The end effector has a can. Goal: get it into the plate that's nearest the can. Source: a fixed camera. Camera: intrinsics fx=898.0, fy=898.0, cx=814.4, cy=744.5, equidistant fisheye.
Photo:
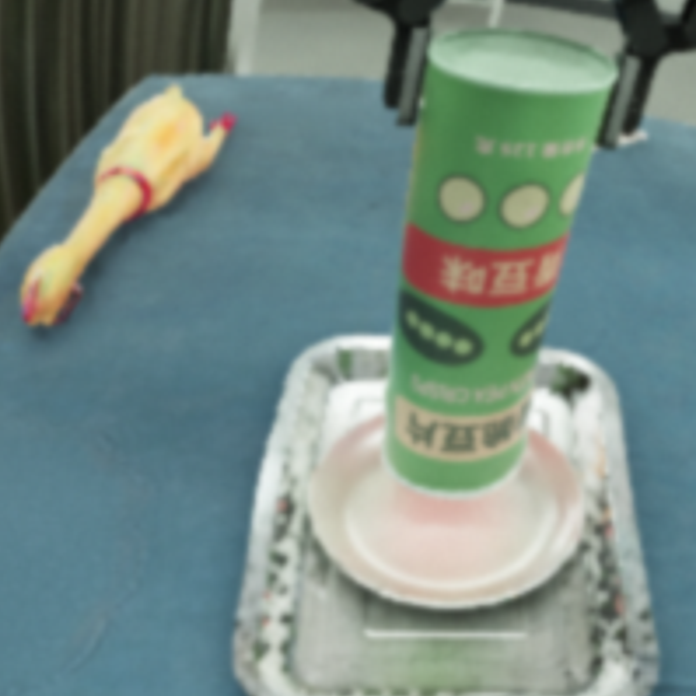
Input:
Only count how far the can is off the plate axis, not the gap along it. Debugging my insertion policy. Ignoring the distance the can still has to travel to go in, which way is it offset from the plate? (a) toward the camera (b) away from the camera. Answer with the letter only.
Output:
b
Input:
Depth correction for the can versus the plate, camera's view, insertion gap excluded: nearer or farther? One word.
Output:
nearer
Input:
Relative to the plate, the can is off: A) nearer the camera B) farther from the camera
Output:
B
